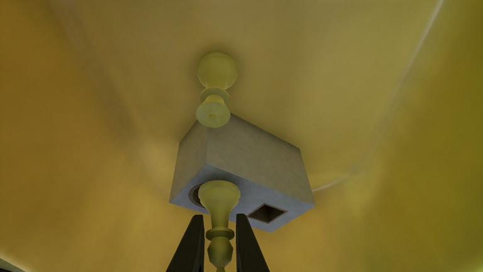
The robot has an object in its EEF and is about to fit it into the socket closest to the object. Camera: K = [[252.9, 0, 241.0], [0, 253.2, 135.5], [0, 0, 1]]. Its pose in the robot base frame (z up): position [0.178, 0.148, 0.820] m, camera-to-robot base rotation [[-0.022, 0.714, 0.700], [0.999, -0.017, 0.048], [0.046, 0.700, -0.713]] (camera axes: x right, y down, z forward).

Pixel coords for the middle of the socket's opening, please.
(214, 196)
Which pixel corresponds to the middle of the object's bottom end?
(219, 191)
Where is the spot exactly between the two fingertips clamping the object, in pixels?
(220, 222)
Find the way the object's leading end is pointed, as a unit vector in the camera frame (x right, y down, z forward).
[-0.05, -0.71, 0.71]
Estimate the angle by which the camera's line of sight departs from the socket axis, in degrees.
58
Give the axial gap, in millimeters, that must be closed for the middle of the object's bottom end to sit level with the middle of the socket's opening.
2.7 mm
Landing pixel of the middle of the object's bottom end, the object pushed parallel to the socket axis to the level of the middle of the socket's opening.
(219, 185)
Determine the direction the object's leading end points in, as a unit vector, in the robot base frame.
[-0.01, 0.00, -1.00]
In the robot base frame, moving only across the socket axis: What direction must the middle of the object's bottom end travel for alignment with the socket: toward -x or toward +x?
+x
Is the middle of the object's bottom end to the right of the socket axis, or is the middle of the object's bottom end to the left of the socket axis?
right
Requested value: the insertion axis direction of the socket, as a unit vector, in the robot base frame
[0.00, 0.00, -1.00]
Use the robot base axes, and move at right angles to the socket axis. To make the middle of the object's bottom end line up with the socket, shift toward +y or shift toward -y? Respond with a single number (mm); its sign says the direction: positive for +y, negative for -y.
-2.6
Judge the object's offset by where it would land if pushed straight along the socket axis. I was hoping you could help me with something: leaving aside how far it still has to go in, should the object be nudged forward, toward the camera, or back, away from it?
back
